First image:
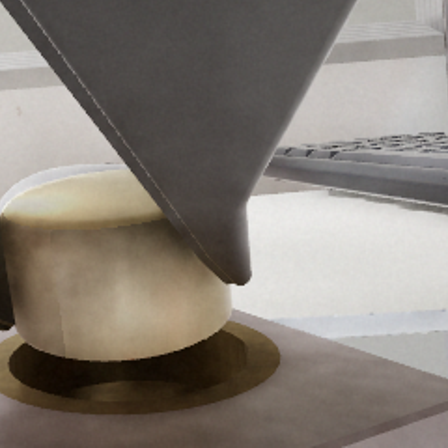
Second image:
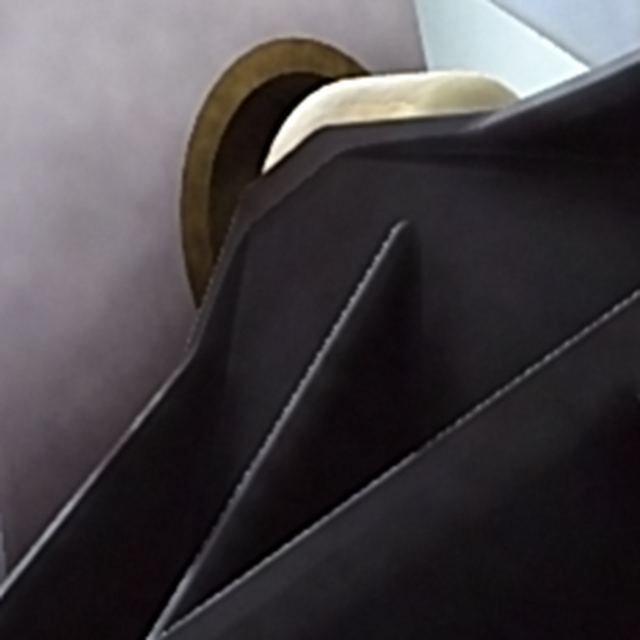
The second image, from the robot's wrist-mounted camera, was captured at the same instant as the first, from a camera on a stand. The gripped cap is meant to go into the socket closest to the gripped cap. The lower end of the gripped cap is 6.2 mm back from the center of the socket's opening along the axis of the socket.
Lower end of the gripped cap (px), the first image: (121, 310)
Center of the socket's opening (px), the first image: (126, 353)
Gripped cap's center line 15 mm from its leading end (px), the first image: (108, 206)
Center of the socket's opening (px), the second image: (318, 224)
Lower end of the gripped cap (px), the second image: (360, 223)
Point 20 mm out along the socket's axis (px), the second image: (468, 204)
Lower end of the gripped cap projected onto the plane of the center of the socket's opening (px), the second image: (316, 228)
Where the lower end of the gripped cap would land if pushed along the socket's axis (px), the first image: (125, 354)
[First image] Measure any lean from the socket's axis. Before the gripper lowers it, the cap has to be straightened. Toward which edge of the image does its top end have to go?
Right
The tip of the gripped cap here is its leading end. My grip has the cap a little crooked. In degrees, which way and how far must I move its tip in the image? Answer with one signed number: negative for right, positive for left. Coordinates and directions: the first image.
2°
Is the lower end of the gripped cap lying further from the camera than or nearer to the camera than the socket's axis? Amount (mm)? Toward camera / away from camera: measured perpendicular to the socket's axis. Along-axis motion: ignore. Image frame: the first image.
Nearer, 0.6 mm
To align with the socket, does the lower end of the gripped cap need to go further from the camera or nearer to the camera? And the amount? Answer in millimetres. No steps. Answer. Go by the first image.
Further, 0.6 mm
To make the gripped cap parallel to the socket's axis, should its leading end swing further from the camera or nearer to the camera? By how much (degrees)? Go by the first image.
Nearer, 7°
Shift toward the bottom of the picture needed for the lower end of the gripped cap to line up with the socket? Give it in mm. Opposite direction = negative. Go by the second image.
-0.5
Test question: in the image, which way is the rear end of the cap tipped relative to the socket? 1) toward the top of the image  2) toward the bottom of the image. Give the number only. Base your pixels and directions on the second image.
2
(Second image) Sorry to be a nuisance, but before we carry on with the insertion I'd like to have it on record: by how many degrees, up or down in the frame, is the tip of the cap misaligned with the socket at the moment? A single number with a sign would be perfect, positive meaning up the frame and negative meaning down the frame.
+6°
